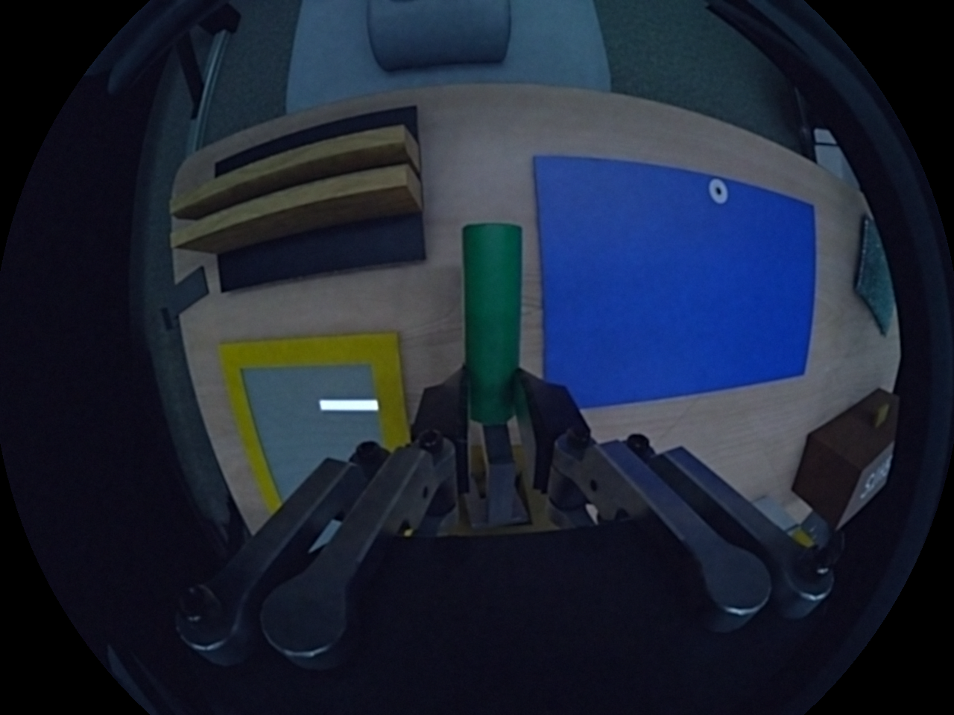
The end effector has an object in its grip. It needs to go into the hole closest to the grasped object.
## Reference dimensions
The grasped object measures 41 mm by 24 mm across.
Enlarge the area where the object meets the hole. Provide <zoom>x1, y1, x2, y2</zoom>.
<zoom>180, 80, 630, 530</zoom>
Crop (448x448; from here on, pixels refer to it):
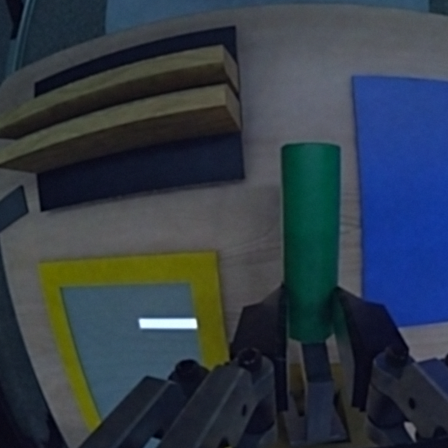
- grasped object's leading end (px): (308, 413)
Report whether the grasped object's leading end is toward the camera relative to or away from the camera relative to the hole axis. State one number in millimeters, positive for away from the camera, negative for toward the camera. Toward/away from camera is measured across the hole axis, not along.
-2.5
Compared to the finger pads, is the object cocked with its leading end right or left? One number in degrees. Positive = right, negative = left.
0
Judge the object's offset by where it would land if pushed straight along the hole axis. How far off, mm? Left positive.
5.1 mm
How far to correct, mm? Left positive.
-5.1 mm
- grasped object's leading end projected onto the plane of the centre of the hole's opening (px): (307, 416)
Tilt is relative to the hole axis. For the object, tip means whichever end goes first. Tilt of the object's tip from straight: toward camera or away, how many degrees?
Away, 2°
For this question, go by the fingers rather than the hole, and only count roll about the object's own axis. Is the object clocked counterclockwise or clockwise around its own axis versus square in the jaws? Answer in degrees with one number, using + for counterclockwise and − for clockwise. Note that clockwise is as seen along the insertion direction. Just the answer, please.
10
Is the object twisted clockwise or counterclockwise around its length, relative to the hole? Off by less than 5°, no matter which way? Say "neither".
counterclockwise
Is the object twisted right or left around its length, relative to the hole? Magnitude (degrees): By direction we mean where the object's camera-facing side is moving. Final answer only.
10° right
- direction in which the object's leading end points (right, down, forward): [0.00, 0.95, 0.31]
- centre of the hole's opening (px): (319, 413)
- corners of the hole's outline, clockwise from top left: (292, 389), (339, 388), (351, 442), (292, 444)
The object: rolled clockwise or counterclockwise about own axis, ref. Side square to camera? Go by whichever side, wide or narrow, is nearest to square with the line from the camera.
counterclockwise
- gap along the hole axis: 2.2 mm
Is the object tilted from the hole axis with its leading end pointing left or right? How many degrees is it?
0°
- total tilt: 2°
